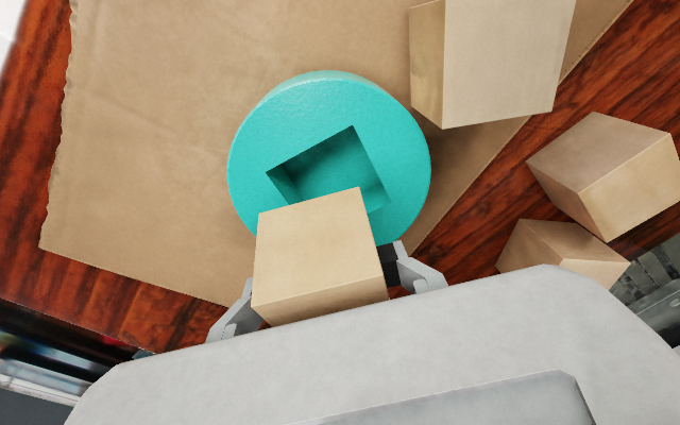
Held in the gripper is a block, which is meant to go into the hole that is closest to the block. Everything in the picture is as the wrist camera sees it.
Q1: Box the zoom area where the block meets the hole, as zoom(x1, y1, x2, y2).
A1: zoom(180, 80, 460, 360)
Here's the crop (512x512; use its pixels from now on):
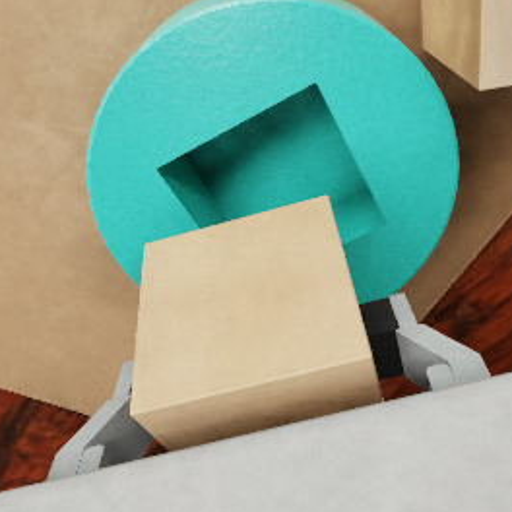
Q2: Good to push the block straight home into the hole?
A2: Not yet. Swing the block's tail end 4.0 deg left and 14.7 deg towards the camera, pivoting on its leading end. Twist it 12.9 deg counterclockwise, as seen from its tail end. Shift the block 7.2 mm right and 20.6 mm towards the camera. Then push it straight in.
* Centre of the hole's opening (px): [276, 197]
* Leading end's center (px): [260, 275]
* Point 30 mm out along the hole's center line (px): [280, 240]
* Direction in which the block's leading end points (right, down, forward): [-0.13, -0.71, 0.69]
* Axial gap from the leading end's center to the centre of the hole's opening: 19.2 mm
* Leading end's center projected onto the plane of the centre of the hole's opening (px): [259, 246]
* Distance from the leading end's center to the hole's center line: 21.8 mm
